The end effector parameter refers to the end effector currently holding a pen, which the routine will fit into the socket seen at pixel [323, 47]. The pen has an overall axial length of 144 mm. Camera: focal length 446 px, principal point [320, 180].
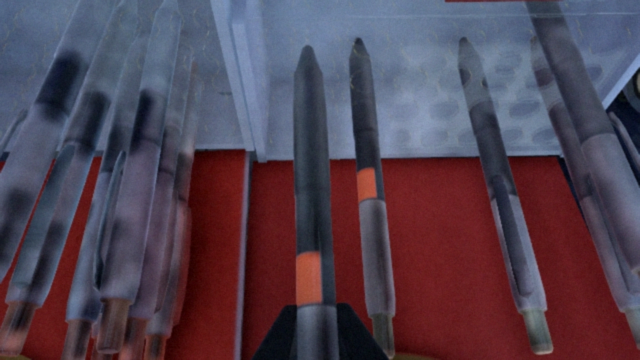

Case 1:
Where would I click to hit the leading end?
[307, 47]
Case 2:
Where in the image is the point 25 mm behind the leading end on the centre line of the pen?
[309, 104]
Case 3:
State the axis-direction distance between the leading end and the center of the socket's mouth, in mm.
3.4
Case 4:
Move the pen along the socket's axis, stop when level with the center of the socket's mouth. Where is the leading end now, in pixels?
[307, 41]
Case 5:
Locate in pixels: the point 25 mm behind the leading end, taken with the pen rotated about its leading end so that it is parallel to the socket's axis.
[308, 99]
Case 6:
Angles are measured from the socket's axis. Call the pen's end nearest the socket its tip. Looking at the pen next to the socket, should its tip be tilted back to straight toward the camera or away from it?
Its tip should be tilted back away from the camera.
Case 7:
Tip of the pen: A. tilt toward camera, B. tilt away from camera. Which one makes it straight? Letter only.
B
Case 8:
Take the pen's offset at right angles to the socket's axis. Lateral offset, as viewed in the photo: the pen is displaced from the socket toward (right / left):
Left
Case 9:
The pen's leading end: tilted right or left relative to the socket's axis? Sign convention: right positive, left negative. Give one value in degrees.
-1
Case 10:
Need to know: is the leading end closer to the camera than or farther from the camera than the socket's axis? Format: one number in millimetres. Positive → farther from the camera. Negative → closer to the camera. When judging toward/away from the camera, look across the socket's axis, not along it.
-2.8
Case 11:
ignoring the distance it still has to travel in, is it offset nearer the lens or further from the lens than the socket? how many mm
nearer the lens, 2.8 mm
